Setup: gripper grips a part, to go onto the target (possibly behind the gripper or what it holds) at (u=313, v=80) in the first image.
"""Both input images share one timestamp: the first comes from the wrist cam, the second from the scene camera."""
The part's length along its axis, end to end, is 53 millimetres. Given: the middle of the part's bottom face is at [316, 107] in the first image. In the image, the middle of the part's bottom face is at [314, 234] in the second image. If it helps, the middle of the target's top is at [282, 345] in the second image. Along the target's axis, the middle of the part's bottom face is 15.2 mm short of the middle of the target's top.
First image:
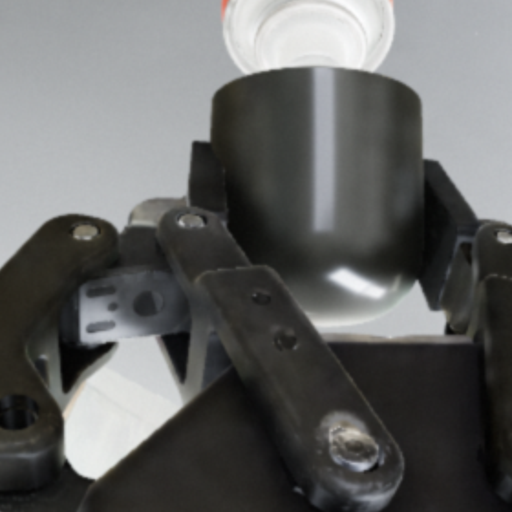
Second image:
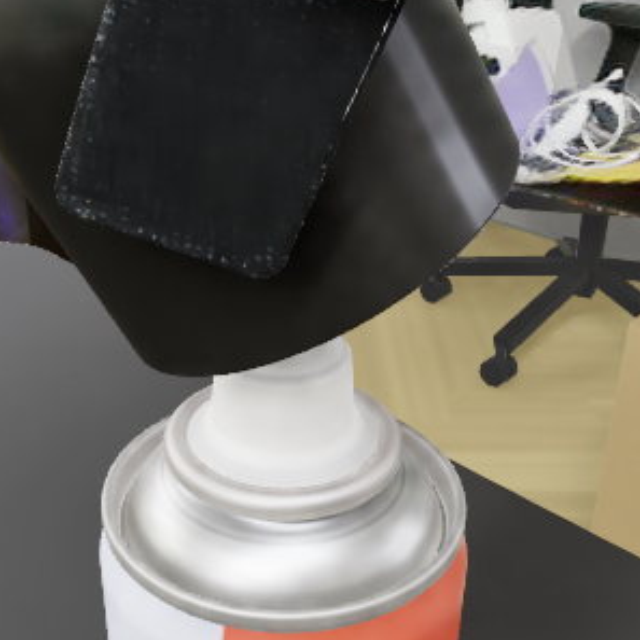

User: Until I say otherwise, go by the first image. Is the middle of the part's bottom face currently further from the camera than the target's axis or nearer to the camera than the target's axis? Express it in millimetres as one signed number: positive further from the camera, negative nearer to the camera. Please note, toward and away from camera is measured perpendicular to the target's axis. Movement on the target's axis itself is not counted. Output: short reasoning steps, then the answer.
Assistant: The first image: leading end at [316, 107], target at [313, 80]
The second image: leading end at [314, 234], target at [282, 345]
Let g be the gap along the axis, d the offset away from the first image's camera, and s the offset to the right in the first image
s ≈ 0.2 mm
In the first image it looks 6.7 mm out along the axis: 0.64 g + 0.77 d = 6.7
In the second image it looks 13.6 mm out along the axis: 0.87 g - 0.12 d - 0.47 s = 13.6
Solving: g = 15.2 mm, d = -3.9 mm
Final answer: -3.9
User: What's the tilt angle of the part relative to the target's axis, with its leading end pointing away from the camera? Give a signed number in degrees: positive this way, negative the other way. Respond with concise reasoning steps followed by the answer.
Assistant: If it were straight, the part would be seen about 42° from end-on
It's seen about 70° from end-on
Its tail end leans 70 - 42 = 28° further from the camera, so its leading end points nearer to the camera
Final answer: -28
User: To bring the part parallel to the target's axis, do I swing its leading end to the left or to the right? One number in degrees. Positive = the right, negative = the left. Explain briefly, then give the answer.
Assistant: Leading end at [316, 107]
50 mm back along its center line: [312, 311]
If it were straight, that would be at [327, 275]
The difference has a component of 18.7 px to the left
At about 4.63 px/mm, that's 18.7 / 4.63 = 4.0 mm
Its tail end leans asin(4.0 / 50) = 5° that way, so its leading end points to the right
Final answer: -5
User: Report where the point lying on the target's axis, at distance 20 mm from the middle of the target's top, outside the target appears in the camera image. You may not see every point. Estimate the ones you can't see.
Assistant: [317, 131]
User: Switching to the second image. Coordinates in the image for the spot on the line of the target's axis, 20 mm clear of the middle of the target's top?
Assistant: [283, 198]
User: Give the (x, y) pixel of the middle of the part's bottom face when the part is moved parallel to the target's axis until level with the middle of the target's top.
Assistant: [311, 342]
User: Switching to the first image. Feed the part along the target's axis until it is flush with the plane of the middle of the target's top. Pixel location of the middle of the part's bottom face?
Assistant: [313, 68]
